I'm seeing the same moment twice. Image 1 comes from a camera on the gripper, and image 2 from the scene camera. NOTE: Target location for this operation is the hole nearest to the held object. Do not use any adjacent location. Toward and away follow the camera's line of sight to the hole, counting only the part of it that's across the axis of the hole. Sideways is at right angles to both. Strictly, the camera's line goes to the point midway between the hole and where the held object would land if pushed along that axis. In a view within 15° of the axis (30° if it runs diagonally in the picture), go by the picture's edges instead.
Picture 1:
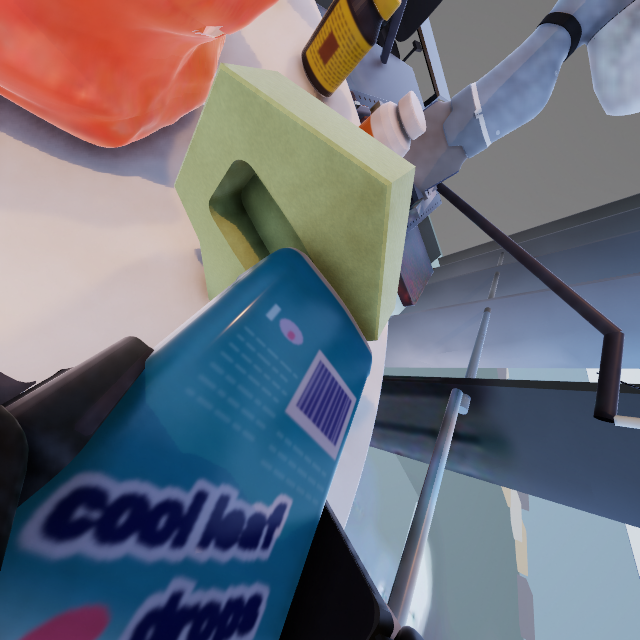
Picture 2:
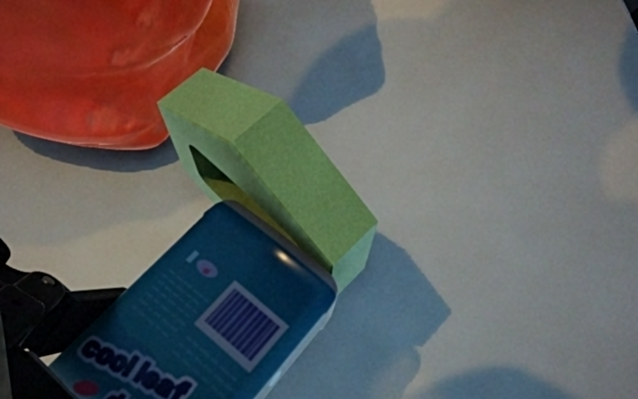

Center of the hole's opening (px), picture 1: (270, 260)
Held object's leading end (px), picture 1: (315, 311)
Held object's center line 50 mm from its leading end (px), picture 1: (239, 425)
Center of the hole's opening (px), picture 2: (245, 209)
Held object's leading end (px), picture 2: (283, 250)
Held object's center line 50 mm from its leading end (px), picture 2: (191, 350)
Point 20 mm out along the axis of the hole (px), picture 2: (209, 241)
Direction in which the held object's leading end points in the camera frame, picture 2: [0.63, -0.67, 0.40]
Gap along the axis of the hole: 0.4 cm
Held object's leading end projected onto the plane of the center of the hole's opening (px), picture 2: (290, 243)
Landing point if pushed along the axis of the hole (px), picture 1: (320, 306)
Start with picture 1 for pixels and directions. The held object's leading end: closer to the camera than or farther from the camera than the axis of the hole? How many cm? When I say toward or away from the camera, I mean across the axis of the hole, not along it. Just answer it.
Closer, 0.5 cm
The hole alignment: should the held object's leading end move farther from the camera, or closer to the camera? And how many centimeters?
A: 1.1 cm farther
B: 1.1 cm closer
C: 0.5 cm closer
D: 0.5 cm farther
D
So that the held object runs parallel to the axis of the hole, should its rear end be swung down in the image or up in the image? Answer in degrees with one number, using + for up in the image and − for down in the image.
5.9
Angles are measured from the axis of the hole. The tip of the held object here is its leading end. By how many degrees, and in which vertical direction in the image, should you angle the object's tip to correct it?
5.9° down
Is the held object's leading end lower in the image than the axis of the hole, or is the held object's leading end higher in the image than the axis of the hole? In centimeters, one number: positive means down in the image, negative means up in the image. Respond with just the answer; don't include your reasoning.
2.8
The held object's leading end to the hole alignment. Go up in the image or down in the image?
Up
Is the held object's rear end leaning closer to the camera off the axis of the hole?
Yes
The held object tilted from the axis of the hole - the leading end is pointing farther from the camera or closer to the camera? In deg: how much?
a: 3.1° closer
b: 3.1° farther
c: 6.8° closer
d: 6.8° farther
b
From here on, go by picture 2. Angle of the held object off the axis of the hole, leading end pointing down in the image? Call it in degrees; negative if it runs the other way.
-3.6
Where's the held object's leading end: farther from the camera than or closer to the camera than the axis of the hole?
Closer
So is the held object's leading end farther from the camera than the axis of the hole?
No
